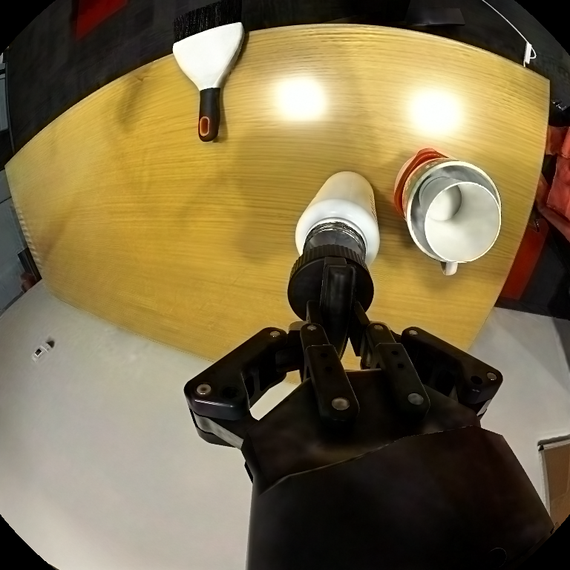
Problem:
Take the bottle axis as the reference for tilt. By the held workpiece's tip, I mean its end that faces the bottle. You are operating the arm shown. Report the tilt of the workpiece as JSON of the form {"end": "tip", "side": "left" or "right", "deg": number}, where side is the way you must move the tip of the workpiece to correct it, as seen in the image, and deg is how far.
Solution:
{"end": "tip", "side": "right", "deg": 10.3}
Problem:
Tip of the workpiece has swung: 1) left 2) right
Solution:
1
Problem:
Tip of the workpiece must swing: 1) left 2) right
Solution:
2
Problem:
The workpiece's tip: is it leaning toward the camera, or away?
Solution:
away
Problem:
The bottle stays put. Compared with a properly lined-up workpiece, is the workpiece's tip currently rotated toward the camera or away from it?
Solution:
The tip is rotated 4.1° away from the camera.
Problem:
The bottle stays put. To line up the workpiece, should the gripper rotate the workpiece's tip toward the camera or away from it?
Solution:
Rotate the tip 4.1° toward the camera.
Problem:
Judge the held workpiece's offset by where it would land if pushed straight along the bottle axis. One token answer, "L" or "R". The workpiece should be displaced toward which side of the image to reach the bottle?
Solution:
L
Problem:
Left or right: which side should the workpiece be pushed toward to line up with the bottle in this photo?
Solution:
left
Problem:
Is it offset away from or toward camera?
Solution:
Away
